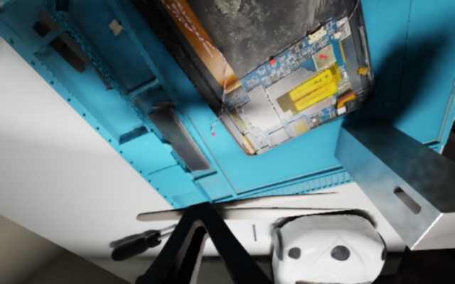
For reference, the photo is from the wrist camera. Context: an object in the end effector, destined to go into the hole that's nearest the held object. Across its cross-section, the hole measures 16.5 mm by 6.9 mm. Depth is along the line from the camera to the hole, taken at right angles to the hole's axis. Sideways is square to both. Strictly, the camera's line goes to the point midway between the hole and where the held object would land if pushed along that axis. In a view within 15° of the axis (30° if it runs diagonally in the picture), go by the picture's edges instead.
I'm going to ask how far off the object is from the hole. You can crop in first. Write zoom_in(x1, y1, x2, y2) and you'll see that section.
zoom_in(265, 80, 455, 270)
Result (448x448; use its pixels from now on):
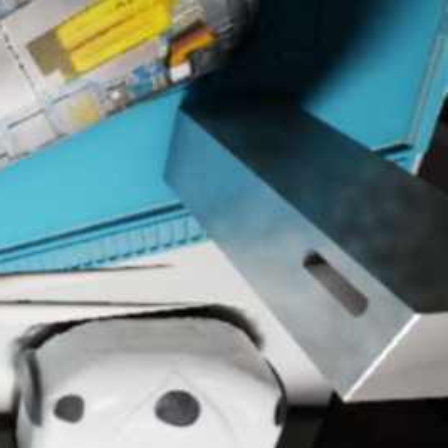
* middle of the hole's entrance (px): [332, 281]
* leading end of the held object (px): [191, 283]
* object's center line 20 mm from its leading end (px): [110, 290]
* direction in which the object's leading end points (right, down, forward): [0.99, -0.13, -0.09]
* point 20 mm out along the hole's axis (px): [243, 288]
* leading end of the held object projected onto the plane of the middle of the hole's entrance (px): [327, 271]
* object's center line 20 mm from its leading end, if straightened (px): [109, 290]

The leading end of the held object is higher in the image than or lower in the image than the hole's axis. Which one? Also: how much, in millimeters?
2.4 mm higher

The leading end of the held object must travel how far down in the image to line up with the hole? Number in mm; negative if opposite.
+2.4

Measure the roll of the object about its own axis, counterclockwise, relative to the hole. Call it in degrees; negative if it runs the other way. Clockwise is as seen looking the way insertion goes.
+9.0

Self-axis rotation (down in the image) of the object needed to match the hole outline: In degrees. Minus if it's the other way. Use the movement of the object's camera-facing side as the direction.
+9.0

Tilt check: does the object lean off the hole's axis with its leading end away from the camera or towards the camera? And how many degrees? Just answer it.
1.7° away
